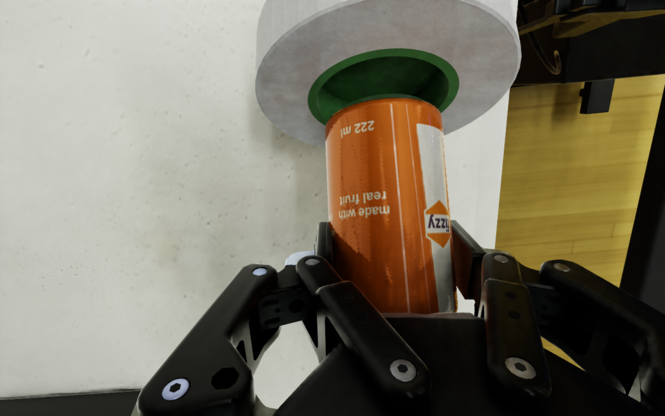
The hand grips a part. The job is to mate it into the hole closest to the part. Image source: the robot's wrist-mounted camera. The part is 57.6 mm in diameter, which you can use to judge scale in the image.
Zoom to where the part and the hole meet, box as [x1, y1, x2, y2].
[120, 10, 510, 400]
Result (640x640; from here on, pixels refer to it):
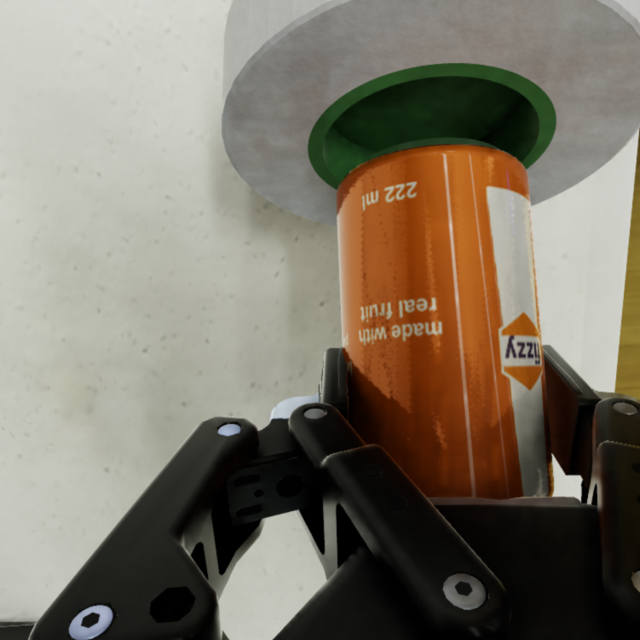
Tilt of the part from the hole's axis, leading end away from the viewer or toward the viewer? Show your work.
Leading end at (428, 171)
50 mm back along its center line: (438, 332)
If it were straight, that would be at (440, 329)
The difference has a component of 5.0 px away from the viewer
At about 0.77 px/mm, that's 5.0 / 0.77 = 6.5 mm
Its tail end leans asin(6.5 / 50) = 7° that way, so its leading end points toward the viewer
=> toward
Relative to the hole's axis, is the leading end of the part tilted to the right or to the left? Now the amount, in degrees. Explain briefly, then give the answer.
Leading end at (428, 171)
50 mm back along its center line: (438, 332)
If it were straight, that would be at (440, 329)
The difference has a component of 2.3 px to the left
At about 3.47 px/mm, that's 2.3 / 3.47 = 0.7 mm
Its tail end leans asin(0.7 / 50) = 1° that way, so its leading end points to the right
=> 1 deg right
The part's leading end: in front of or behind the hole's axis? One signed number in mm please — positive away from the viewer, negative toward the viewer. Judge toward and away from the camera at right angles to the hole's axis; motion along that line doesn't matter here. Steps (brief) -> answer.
Leading end at (428, 171), hole at (428, 150)
Gap along the axis ≈ 3.5 mm
Pushed straight in, it lands at (427, 161)
Its miss has a component of 11.3 px away from the viewer
Scale that way ≈ 1.77 px/mm
Offset = 11.3 / 1.77 = 6.4 mm
=> 6.4
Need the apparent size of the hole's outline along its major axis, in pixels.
219
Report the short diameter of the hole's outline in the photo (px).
120
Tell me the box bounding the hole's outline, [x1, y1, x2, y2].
[322, 76, 539, 200]
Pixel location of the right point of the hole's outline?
(538, 135)
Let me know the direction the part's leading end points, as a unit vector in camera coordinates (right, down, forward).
[-0.04, -0.99, 0.11]
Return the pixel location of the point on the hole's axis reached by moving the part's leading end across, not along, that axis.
(429, 160)
